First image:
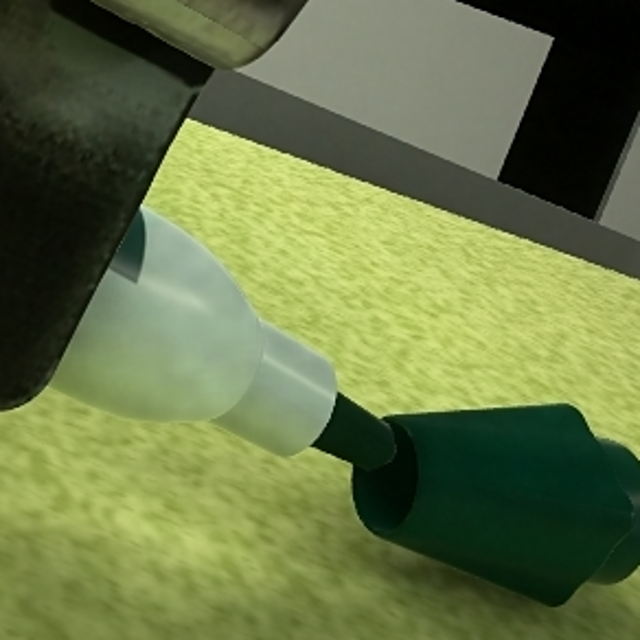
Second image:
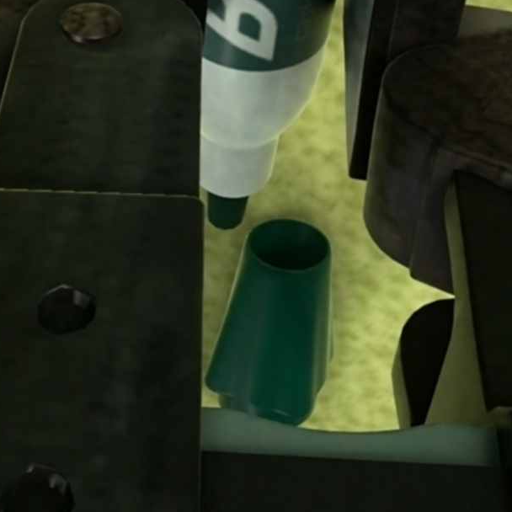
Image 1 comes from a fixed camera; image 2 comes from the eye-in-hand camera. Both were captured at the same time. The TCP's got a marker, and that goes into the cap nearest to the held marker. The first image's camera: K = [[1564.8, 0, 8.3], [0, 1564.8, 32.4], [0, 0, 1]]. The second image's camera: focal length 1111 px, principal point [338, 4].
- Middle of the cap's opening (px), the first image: [384, 475]
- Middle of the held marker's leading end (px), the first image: [389, 454]
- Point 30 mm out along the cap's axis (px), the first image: [122, 433]
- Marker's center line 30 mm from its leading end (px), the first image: [146, 322]
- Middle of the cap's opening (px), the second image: [288, 244]
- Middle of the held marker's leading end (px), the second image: [224, 224]
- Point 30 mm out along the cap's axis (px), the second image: [316, 57]
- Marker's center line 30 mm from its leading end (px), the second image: [245, 62]
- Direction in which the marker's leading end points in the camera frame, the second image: [-0.15, 0.74, 0.66]
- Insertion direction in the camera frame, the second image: [-0.14, 0.90, 0.42]
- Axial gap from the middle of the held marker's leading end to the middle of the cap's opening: 8.0 mm
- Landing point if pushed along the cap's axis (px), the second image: [218, 272]
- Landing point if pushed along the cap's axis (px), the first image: [459, 465]
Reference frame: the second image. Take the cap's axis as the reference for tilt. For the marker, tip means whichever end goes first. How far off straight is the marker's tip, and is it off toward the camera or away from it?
16°, away from the camera
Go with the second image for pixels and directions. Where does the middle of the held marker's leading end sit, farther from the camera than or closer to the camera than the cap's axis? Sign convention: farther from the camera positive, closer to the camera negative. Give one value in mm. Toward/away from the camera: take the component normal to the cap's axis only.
-7.8
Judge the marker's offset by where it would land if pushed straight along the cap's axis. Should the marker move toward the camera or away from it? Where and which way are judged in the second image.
away
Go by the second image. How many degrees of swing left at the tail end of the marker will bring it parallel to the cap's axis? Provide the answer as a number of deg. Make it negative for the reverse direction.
1
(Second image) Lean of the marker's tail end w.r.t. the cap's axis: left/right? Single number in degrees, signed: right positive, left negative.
1
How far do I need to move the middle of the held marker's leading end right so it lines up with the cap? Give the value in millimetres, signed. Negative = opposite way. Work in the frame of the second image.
9.0
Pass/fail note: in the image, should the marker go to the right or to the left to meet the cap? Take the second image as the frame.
To the right
